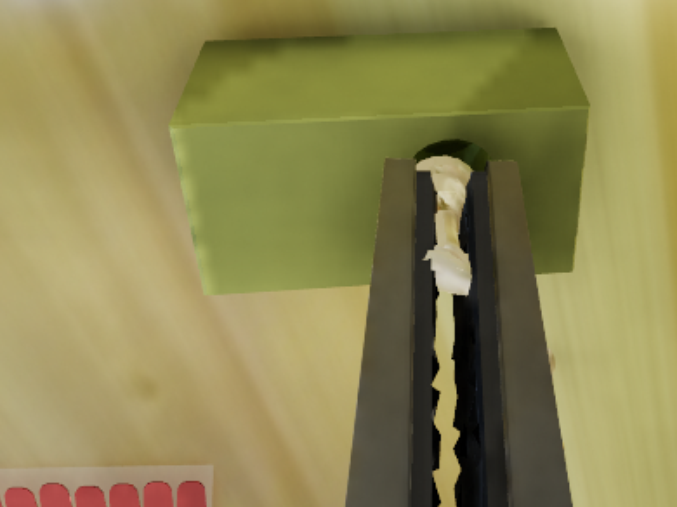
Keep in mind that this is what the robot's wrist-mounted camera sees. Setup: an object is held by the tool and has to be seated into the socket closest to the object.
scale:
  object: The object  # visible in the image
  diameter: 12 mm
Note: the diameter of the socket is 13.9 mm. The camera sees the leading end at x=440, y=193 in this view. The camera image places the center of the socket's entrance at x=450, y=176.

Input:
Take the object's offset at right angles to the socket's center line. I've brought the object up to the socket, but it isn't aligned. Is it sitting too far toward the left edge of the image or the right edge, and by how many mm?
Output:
The left edge, 2 mm
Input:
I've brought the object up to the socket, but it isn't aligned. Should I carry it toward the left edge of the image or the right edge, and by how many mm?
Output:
The right edge, 2 mm
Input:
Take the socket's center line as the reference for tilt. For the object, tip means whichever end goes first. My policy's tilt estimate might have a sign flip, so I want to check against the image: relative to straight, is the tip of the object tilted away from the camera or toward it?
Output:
The tip is tilted away from the camera.
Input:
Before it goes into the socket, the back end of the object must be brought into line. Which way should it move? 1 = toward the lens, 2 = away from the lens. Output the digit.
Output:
2
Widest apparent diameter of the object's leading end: 82 px
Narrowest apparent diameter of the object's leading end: 76 px
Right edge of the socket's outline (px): x=495, y=170
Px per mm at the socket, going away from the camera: 5.1
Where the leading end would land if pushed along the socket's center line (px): x=438, y=175
